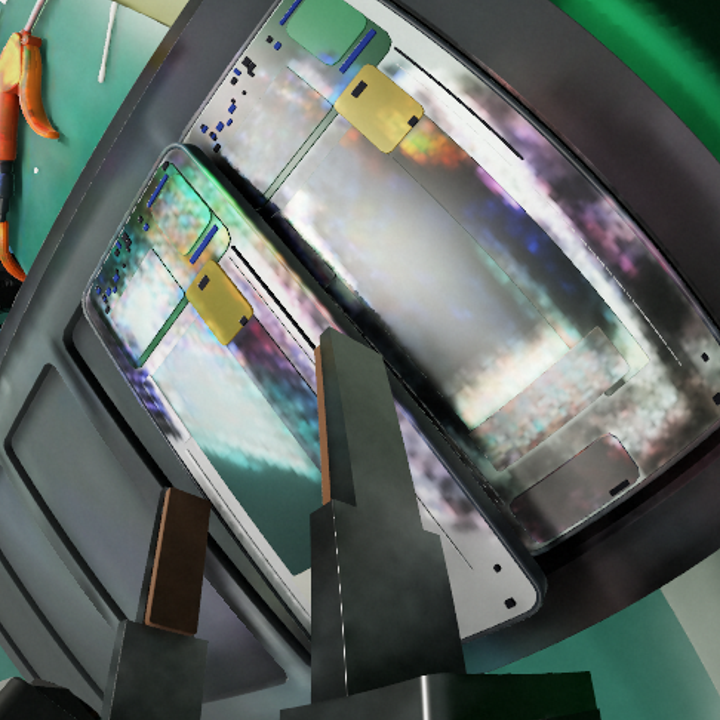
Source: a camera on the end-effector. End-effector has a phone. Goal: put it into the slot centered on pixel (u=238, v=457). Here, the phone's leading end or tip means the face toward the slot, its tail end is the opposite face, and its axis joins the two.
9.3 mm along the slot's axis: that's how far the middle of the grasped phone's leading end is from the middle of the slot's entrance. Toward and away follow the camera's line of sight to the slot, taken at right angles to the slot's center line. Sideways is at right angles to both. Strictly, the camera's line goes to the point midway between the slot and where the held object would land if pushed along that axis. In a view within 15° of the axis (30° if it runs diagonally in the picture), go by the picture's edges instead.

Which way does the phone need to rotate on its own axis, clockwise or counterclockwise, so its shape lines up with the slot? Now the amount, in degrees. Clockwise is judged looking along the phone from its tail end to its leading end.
0°
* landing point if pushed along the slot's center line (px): (294, 414)

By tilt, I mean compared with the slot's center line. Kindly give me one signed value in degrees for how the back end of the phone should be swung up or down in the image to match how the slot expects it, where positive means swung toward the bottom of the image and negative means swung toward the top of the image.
+3°

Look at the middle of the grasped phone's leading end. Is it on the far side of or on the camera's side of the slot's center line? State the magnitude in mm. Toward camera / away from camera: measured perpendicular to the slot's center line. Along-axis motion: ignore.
camera's side, 28.7 mm

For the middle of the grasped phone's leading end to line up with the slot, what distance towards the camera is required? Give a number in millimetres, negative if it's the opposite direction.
-28.7
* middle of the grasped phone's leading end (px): (279, 424)
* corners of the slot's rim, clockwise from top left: (151, 188), (495, 600), (314, 674), (59, 339)
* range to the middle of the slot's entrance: 18.2 cm

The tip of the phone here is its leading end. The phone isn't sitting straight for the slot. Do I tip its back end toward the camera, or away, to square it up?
Toward

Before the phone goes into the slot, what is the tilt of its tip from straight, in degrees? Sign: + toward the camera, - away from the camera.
+4°

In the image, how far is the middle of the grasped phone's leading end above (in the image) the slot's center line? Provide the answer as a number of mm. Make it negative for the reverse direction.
1.6
